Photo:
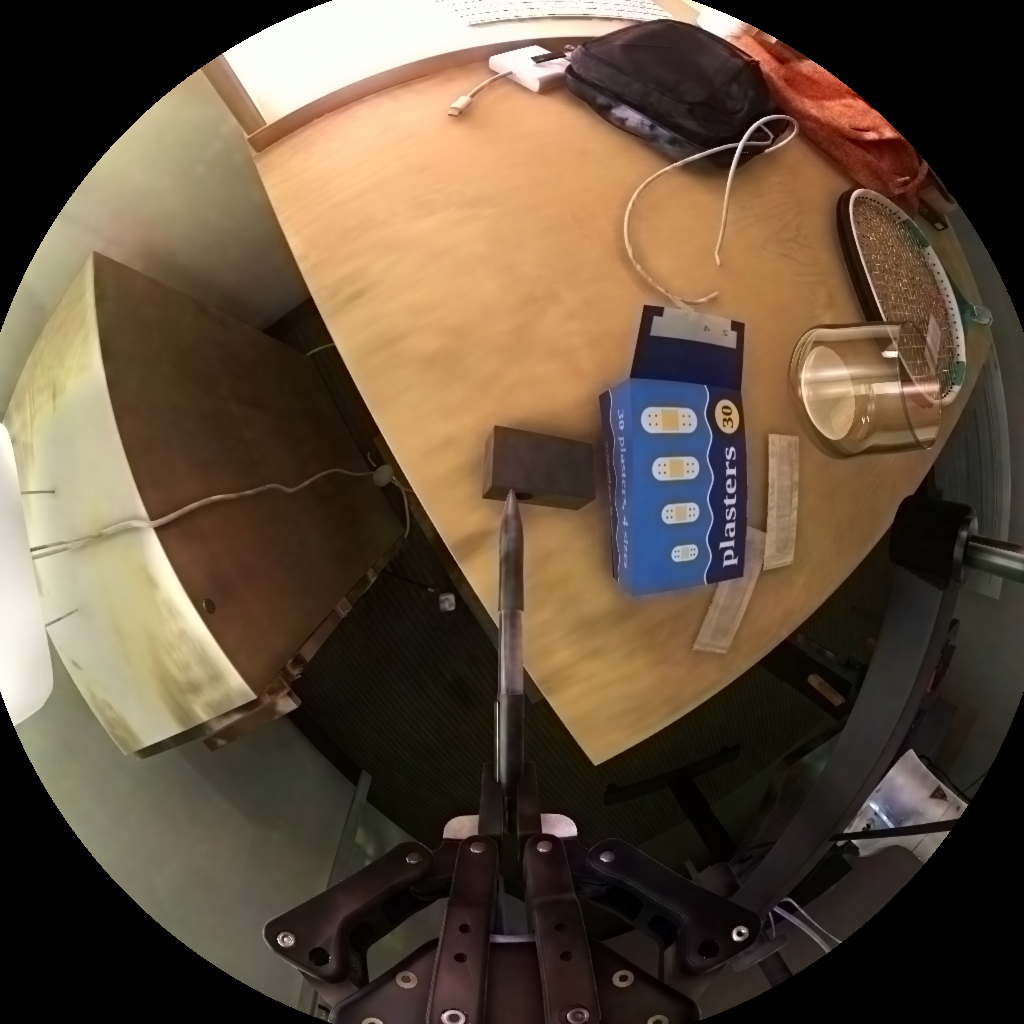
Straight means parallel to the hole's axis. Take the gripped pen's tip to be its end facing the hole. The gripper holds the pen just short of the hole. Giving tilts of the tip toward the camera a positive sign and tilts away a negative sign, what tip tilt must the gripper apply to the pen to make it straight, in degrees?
+4°

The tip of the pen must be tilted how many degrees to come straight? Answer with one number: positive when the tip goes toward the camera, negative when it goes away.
+4°

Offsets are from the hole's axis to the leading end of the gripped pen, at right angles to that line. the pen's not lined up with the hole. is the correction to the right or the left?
to the right

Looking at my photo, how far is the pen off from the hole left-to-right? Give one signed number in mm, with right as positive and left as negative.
-4.7 mm

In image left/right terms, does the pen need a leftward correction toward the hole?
No

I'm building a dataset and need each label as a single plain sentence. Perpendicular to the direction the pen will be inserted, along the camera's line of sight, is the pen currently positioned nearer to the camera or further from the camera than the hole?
It is positioned nearer to the camera.

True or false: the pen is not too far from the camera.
True
